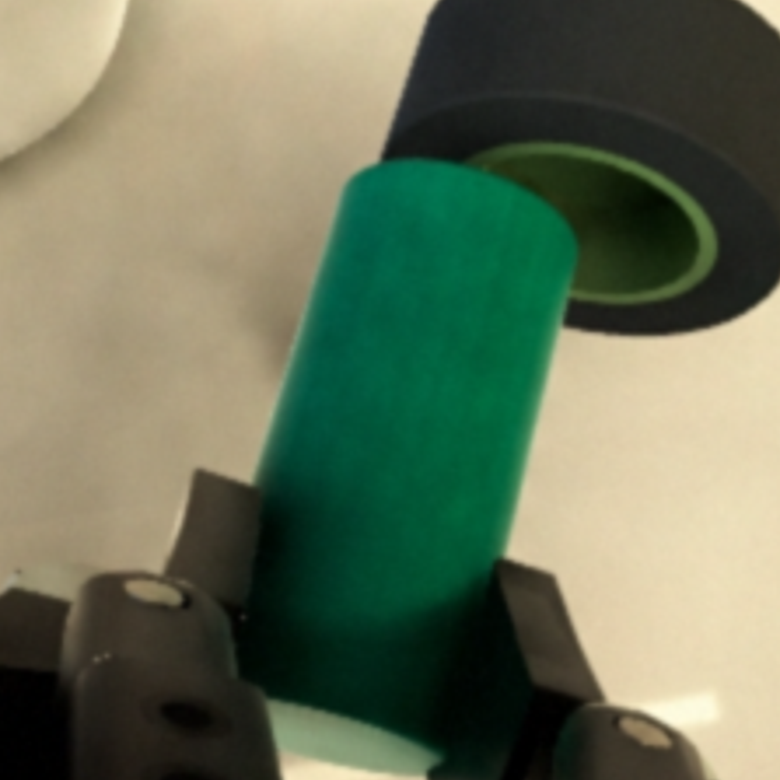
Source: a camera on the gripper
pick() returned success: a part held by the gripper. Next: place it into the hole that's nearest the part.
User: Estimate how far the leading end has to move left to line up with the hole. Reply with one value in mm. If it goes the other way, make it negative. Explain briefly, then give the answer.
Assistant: Leading end at (460, 222), hole at (578, 228)
Gap along the axis ≈ 5.2 mm
Pushed straight in, it lands at (471, 186)
Its miss has a component of 114.7 px left
Scale that way ≈ 8.45 px/mm
Offset = 114.7 / 8.45 = 13.6 mm
So: -13.6

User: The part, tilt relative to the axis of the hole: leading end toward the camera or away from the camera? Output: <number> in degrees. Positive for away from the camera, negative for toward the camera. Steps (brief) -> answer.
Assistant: Leading end at (460, 222)
50 mm back along its center line: (345, 634)
If it were straight, that would be at (340, 624)
The difference has a component of 9.4 px away from the camera
At about 3.01 px/mm, that's 9.4 / 3.01 = 3.1 mm
Its tail end leans asin(3.1 / 50) = 4° that way, so its leading end points toward the camera
So: -4

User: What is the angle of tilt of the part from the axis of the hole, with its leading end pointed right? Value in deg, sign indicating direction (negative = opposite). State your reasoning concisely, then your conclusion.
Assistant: Leading end at (460, 222)
50 mm back along its center line: (345, 634)
If it were straight, that would be at (340, 624)
The difference has a component of 6.3 px right
At about 9.77 px/mm, that's 6.3 / 9.77 = 0.6 mm
Its tail end leans asin(0.6 / 50) = 1° that way, so its leading end points left
So: -1

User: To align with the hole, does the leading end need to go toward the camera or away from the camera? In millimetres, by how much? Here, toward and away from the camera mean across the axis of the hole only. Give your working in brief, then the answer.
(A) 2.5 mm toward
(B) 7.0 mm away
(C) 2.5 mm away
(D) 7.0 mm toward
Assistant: Leading end at (460, 222), hole at (578, 228)
Gap along the axis ≈ 5.2 mm
Pushed straight in, it lands at (471, 186)
Its miss has a component of 11.4 px toward the camera
Scale that way ≈ 4.56 px/mm
Offset = 11.4 / 4.56 = 2.5 mm
So: C

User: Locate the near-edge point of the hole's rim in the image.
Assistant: (601, 161)

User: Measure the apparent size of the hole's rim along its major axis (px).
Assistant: 244

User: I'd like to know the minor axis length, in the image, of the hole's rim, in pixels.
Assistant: 131

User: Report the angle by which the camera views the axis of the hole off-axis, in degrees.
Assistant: 58

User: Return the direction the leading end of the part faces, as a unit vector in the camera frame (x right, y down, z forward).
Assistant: [0.22, -0.87, 0.44]

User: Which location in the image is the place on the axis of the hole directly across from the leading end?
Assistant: (569, 264)
